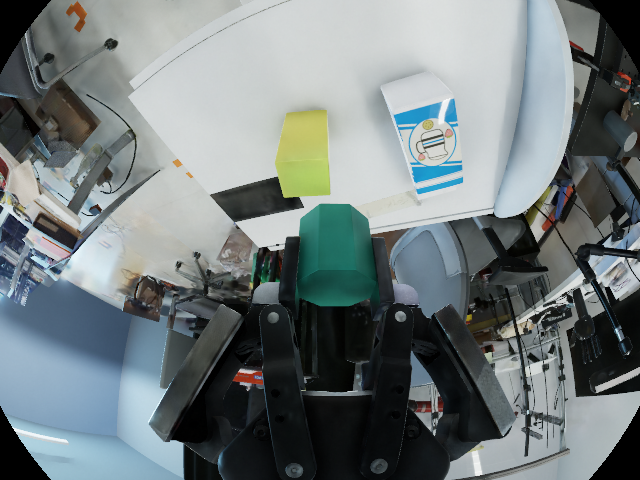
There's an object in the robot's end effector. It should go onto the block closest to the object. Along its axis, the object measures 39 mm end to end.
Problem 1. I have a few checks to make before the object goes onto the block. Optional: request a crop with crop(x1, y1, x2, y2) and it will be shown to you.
crop(220, 110, 430, 320)
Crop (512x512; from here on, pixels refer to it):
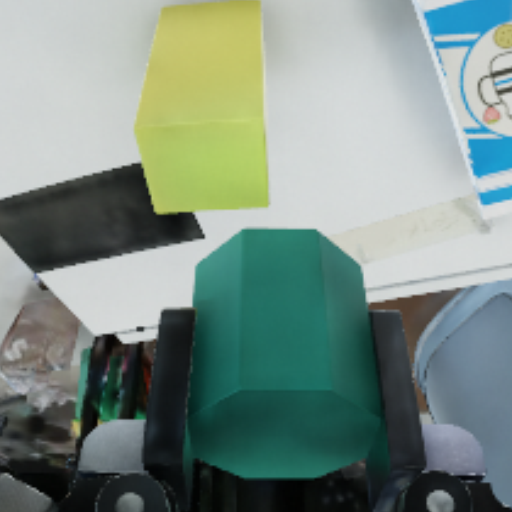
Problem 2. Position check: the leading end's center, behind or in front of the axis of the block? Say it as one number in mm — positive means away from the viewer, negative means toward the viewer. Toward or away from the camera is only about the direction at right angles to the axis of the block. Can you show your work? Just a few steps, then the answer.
Leading end at (278, 286), block at (204, 170)
Gap along the axis ≈ 23.8 mm
Pushed straight on, it lands at (276, 211)
Its miss has a component of 39.7 px away from the viewer
Scale that way ≈ 2.86 px/mm
Offset = 39.7 / 2.86 = 13.9 mm
Answer: 13.9
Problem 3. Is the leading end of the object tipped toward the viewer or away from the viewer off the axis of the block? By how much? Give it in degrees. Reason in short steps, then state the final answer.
Leading end at (278, 286)
30 mm back along its center line: (282, 399)
If it were straight, that would be at (282, 406)
The difference has a component of 5.9 px toward the viewer
At about 2.11 px/mm, that's 5.9 / 2.11 = 2.8 mm
Its back end leans asin(2.8 / 30) = 5° that way, so its leading end points away from the viewer
Answer: away, 5°
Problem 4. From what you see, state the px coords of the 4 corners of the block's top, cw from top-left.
(130, 127), (265, 118), (270, 210), (154, 215)
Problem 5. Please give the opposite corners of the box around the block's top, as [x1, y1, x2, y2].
[130, 118, 270, 215]
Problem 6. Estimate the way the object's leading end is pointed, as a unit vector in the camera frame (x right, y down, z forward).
[0.01, -0.78, 0.62]
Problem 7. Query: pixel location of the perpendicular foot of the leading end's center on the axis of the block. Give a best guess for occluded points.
(199, 247)
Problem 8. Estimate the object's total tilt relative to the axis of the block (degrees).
5°
